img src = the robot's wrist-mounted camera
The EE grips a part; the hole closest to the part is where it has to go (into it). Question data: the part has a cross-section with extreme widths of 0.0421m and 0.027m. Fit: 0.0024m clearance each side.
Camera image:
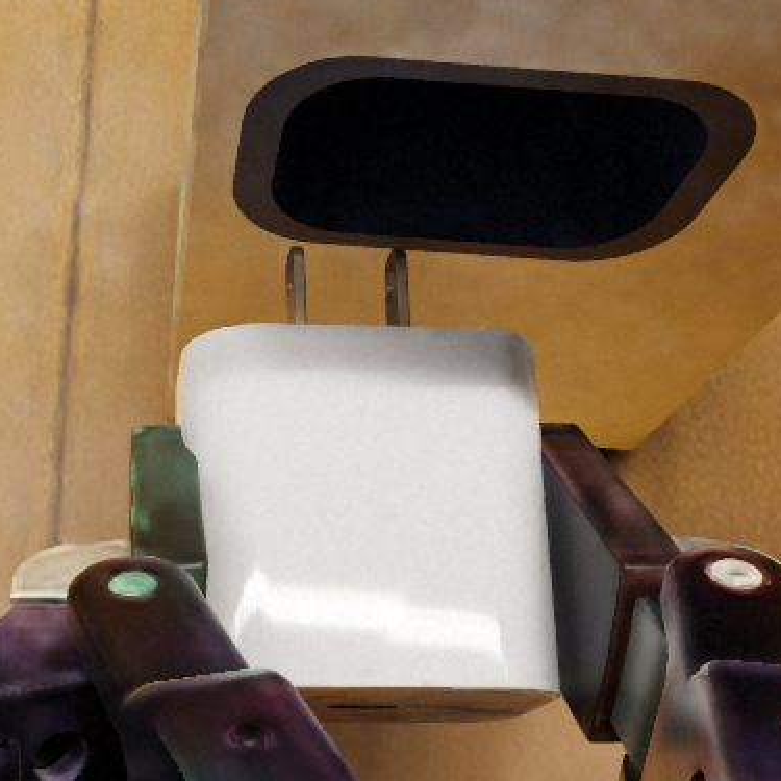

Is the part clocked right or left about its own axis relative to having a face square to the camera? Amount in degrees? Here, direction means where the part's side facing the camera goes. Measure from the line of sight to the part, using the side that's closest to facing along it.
right, 12°
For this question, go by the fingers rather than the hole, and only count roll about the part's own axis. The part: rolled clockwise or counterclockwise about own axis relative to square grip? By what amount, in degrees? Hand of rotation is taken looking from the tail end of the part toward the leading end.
clockwise, 1°
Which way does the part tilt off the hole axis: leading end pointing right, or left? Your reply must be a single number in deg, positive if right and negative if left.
-4
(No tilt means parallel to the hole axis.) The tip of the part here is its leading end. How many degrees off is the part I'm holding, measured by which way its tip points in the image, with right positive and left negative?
-4°
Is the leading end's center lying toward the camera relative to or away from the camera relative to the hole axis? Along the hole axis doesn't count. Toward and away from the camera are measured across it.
away
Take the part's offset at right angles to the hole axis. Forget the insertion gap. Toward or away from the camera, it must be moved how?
Toward the camera
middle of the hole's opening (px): (478, 171)
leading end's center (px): (344, 253)
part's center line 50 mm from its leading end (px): (360, 643)
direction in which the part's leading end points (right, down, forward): [0.00, -0.97, 0.24]
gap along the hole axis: 3 mm
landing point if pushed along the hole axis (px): (345, 228)
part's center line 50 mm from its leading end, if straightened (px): (332, 641)
